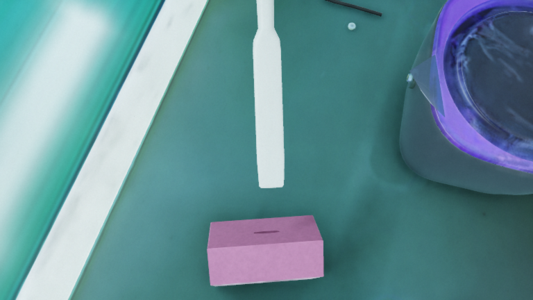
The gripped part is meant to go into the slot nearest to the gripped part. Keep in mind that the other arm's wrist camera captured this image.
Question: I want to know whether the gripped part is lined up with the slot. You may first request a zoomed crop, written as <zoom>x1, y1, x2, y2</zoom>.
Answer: <zoom>200, 90, 370, 260</zoom>
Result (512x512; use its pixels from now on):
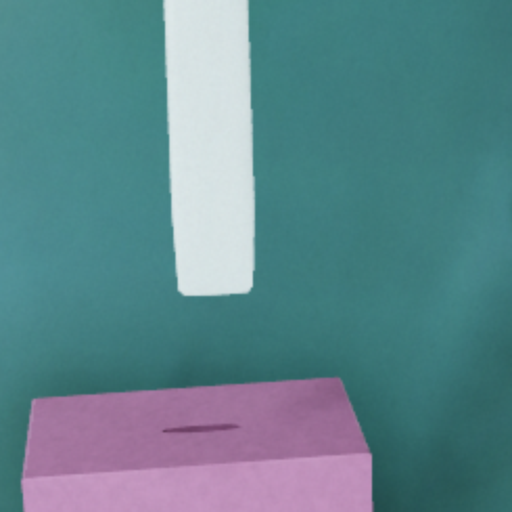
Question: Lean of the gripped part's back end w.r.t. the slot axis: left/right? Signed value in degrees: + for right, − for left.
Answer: 0
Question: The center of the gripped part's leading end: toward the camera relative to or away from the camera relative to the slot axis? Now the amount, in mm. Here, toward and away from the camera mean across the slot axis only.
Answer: toward, 5.0 mm
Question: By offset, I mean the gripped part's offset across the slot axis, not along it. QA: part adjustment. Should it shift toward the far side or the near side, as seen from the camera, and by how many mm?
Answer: Far side, 5.0 mm
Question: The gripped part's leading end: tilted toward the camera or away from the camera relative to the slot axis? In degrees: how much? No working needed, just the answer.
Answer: away, 1°
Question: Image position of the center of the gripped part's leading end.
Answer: (216, 294)
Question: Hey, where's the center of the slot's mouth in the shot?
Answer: (201, 428)
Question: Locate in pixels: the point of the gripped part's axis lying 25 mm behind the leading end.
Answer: (211, 187)
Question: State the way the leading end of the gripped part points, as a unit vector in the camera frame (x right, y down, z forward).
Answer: [0.04, 0.95, 0.30]
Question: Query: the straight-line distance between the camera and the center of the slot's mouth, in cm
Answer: 31.0 cm
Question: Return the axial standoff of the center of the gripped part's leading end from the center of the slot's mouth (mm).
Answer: 35.2 mm
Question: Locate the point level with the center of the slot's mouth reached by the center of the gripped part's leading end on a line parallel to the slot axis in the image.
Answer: (222, 437)
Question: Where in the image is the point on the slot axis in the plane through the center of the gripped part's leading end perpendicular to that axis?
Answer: (194, 287)
